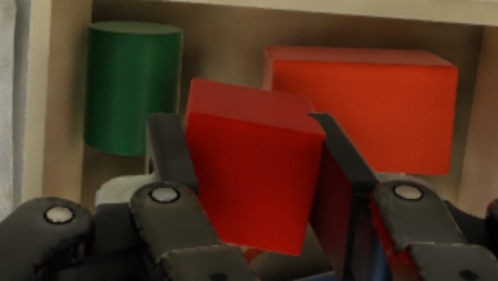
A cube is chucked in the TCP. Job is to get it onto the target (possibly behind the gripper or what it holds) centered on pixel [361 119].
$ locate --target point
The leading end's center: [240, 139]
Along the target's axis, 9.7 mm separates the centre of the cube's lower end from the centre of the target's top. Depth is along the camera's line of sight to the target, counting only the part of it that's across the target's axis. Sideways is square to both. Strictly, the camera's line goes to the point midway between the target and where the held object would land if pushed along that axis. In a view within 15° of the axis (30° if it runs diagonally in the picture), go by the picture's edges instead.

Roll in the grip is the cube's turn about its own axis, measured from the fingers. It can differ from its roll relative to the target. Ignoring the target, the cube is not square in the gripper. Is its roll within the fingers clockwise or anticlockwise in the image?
Clockwise
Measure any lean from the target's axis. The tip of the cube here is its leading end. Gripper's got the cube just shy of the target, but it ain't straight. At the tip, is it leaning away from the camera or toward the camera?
Toward
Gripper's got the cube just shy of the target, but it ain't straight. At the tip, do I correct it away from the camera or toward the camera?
Away
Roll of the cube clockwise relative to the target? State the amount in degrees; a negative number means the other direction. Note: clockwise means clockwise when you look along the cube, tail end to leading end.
8
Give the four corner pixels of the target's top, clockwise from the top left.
[273, 61], [460, 67], [450, 177], [267, 168]
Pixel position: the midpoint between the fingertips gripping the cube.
[236, 148]
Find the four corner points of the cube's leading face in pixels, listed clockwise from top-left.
[192, 76], [309, 96], [286, 201], [173, 180]
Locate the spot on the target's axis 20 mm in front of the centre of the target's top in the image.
[379, 140]
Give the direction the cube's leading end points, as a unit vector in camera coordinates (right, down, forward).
[0.11, -0.24, 0.97]
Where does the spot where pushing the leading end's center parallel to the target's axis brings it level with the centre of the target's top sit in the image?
[238, 129]
